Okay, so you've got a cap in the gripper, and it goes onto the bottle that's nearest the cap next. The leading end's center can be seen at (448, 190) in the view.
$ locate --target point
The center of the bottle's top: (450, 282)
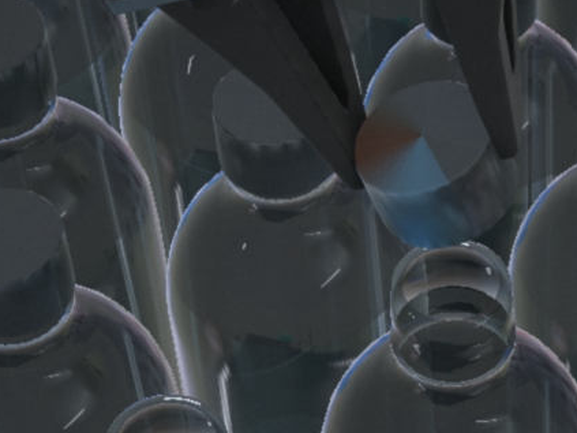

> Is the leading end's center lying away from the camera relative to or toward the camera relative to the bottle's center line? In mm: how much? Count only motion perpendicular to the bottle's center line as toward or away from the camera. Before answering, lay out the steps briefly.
Leading end at (448, 190), bottle at (450, 282)
Gap along the axis ≈ 29.9 mm
Pushed straight on, it lands at (452, 291)
Its miss has a component of 9.0 px toward the camera
Scale that way ≈ 3.71 px/mm
Offset = 9.0 / 3.71 = 2.4 mm
Answer: toward, 2.4 mm
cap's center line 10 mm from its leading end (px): (433, 158)
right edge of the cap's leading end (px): (518, 175)
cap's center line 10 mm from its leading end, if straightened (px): (447, 154)
